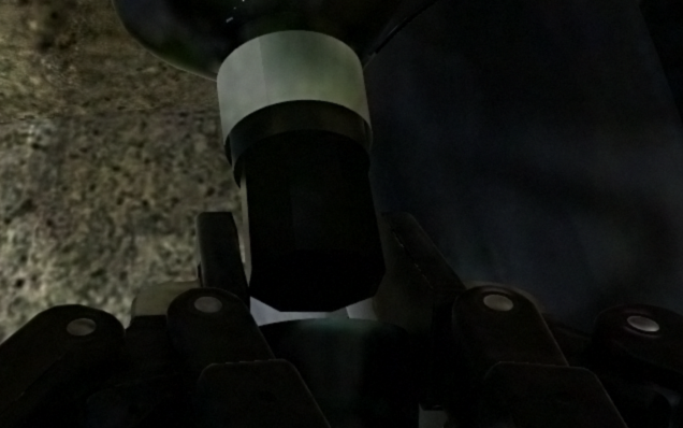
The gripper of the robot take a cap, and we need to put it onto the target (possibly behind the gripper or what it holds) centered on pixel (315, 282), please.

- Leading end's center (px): (320, 339)
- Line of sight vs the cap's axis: 78 deg
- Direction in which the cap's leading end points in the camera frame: [0.00, -0.87, 0.50]
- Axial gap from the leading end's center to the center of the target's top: 9 mm
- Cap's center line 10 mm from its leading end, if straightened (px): (326, 394)
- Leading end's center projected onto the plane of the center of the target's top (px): (314, 294)
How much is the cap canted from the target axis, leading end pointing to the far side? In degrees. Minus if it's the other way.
-11
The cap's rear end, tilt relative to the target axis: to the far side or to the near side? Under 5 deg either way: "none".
Far side
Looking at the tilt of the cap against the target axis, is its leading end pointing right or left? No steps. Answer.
Right
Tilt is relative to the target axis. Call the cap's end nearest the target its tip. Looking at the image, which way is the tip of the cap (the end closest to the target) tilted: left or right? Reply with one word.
right
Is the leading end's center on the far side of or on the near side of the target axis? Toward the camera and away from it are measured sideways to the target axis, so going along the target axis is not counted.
Far side
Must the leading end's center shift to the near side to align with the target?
Yes
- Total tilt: 11 deg
